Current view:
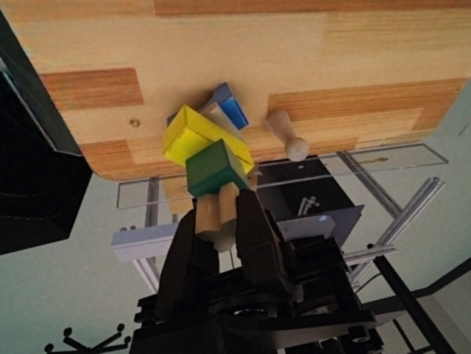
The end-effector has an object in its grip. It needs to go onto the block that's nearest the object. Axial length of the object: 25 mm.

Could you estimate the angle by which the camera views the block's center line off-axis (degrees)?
48

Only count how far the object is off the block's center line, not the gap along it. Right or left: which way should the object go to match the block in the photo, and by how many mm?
Left, 1.1 mm

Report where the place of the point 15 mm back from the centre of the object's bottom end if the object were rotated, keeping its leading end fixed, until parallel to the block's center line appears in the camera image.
(230, 221)

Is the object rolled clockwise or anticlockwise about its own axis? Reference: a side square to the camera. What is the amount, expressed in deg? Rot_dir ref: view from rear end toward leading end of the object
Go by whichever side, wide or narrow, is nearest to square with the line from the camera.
31° anticlockwise

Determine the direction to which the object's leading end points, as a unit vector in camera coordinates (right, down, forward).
[-0.06, -0.69, 0.72]

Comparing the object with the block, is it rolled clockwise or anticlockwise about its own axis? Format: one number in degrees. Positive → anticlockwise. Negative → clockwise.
+1

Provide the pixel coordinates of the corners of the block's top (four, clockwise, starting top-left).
(186, 192), (230, 166), (253, 194), (214, 215)

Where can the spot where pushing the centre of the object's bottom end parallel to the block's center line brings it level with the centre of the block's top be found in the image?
(224, 197)

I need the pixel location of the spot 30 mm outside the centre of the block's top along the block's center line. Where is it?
(231, 235)

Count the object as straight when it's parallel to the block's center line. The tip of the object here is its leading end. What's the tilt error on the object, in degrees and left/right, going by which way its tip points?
8° right

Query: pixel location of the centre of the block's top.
(221, 193)

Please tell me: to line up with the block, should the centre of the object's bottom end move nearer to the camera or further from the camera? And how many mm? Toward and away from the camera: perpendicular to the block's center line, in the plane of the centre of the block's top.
4.2 mm nearer

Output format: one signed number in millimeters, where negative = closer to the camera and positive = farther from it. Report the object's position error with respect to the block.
4.2

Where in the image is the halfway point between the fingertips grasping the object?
(225, 211)

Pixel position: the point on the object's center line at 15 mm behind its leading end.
(226, 221)

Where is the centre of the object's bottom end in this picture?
(225, 201)

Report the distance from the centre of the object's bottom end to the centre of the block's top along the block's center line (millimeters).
3.3

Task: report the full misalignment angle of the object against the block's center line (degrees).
8
